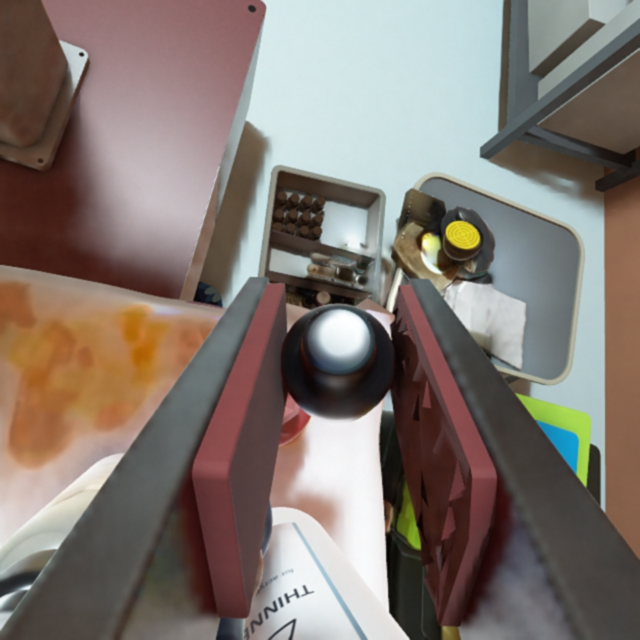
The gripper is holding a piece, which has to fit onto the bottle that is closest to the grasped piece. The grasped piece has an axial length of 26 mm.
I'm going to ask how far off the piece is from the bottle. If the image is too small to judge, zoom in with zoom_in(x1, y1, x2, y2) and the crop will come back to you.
zoom_in(210, 250, 530, 570)
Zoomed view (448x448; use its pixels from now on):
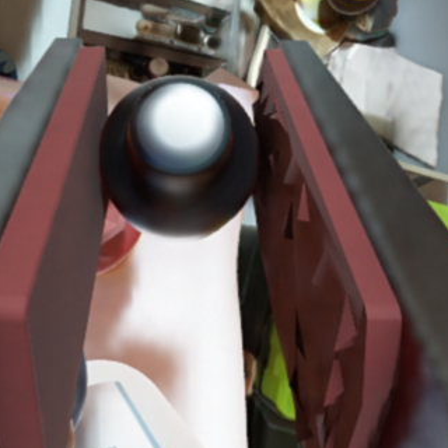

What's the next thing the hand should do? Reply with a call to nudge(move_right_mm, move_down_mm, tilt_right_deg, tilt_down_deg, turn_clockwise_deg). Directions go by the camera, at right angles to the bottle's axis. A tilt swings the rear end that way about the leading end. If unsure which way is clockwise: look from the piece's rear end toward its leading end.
nudge(-5.4, 6.9, 17, 9, 0)
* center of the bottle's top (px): [92, 207]
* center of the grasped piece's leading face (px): [177, 171]
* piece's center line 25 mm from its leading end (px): [180, 132]
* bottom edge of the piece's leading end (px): [177, 243]
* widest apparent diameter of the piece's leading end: 139 px
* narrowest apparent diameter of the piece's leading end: 137 px
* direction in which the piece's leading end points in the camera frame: [0.03, 0.27, 0.96]
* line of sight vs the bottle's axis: 10°
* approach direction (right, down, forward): [-0.27, 0.12, 0.95]

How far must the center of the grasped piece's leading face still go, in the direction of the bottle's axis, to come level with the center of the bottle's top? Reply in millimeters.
Hard to tell when looking along the axis: about 27 to 39 mm. A look from the side would help.
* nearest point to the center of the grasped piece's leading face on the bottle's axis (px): [139, 224]
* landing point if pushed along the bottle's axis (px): [120, 171]
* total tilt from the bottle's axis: 20°
